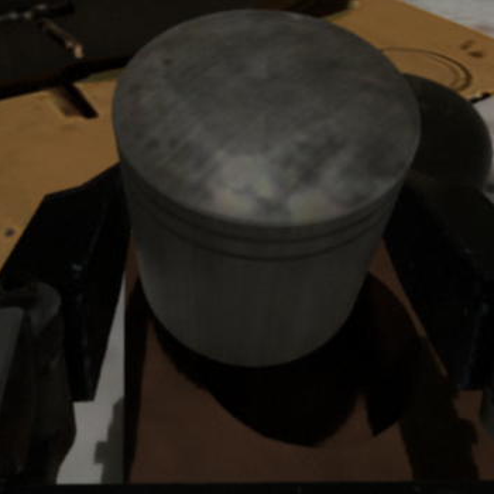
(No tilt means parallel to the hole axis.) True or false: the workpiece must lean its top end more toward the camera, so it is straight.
False

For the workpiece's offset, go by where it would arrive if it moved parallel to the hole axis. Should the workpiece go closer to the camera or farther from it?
Closer

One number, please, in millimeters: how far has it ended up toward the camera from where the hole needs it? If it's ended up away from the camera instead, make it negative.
-9.6 mm

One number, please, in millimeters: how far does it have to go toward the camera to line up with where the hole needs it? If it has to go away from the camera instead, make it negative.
+9.6 mm

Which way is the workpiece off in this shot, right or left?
It's off to the left.

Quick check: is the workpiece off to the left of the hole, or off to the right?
It's off to the left.
